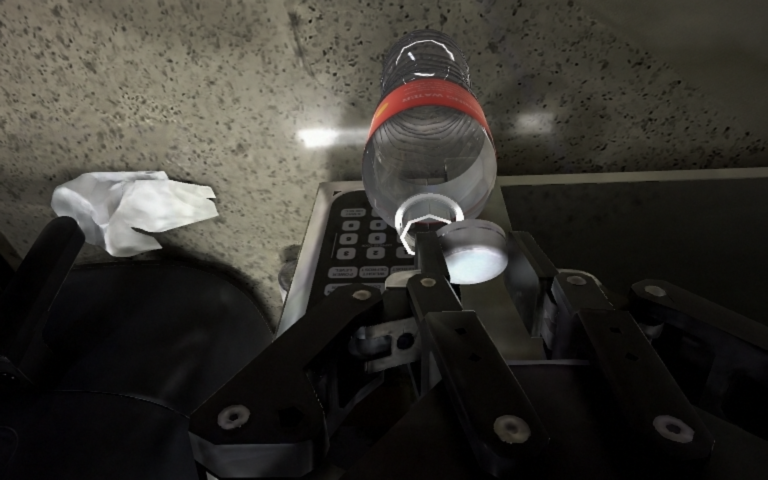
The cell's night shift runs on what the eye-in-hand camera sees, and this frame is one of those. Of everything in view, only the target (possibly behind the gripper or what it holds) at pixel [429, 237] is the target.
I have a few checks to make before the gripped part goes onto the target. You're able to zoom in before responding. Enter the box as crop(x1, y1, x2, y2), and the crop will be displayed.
crop(370, 130, 580, 340)
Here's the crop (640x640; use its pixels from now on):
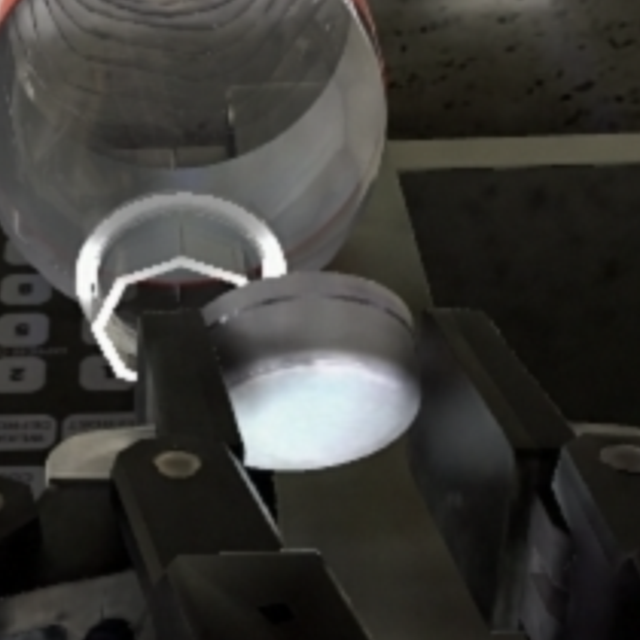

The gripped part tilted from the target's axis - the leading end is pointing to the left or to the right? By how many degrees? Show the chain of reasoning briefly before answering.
Leading end at (295, 337)
10 mm back along its center line: (306, 407)
If it were straight, that would be at (303, 390)
The difference has a component of 2.2 px to the right
At about 8.62 px/mm, that's 2.2 / 8.62 = 0.3 mm
Its back end leans asin(0.3 / 10) = 2° that way, so its leading end points to the left
So: Left, 2°

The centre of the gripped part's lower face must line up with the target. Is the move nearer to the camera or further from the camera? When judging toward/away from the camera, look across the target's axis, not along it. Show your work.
Leading end at (295, 337), target at (180, 328)
Gap along the axis ≈ 10.0 mm
Pushed straight on, it lands at (288, 288)
Its miss has a component of 30.5 px nearer to the camera
Scale that way ≈ 6.07 px/mm
Offset = 30.5 / 6.07 = 5.0 mm
So: Further

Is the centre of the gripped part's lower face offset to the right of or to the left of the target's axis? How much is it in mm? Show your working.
Leading end at (295, 337), target at (180, 328)
Gap along the axis ≈ 10.0 mm
Pushed straight on, it lands at (288, 288)
Its miss has a component of 111.9 px to the right
Scale that way ≈ 7.78 px/mm
Offset = 111.9 / 7.78 = 14.4 mm
So: Right, 14.4 mm

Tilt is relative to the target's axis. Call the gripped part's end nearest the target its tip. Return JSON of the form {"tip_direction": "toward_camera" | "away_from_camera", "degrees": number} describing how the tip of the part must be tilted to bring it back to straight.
{"tip_direction": "away_from_camera", "degrees": 17}

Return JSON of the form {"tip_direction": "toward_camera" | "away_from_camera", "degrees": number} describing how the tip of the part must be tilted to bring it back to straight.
{"tip_direction": "away_from_camera", "degrees": 17}

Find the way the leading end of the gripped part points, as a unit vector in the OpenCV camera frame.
[-0.02, -0.83, 0.56]
